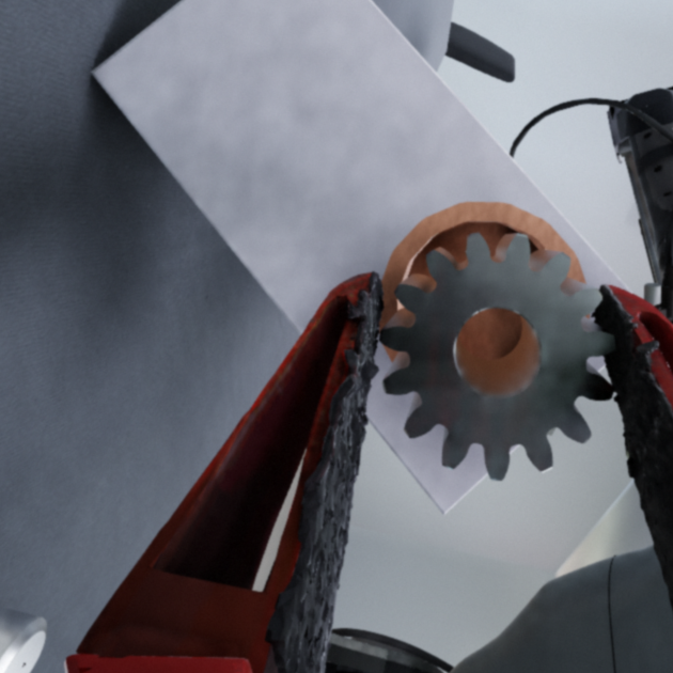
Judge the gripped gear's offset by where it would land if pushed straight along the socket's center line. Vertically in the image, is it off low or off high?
Low
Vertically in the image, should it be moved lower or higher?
Higher
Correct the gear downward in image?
No
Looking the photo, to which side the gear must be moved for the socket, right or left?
Left
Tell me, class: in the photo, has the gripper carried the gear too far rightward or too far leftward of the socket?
It has carried it too far rightward.
